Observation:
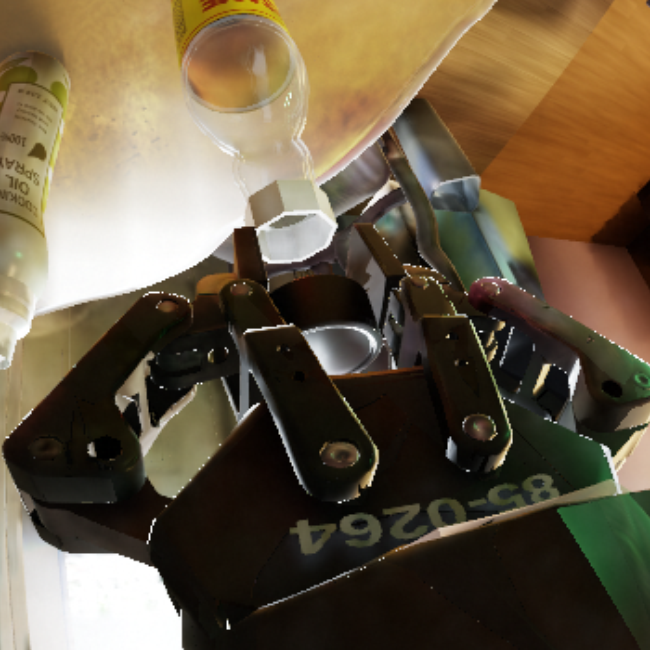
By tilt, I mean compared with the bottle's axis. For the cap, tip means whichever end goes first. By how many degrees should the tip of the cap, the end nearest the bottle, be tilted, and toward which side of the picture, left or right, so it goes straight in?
2.1° to the left
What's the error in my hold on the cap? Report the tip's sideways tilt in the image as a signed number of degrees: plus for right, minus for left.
2.1°
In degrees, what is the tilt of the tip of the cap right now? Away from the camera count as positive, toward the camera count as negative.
+8.9°
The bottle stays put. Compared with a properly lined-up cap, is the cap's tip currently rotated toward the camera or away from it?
The tip is rotated 8.9° away from the camera.
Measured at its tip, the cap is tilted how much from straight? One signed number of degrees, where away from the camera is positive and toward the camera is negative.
+8.9°
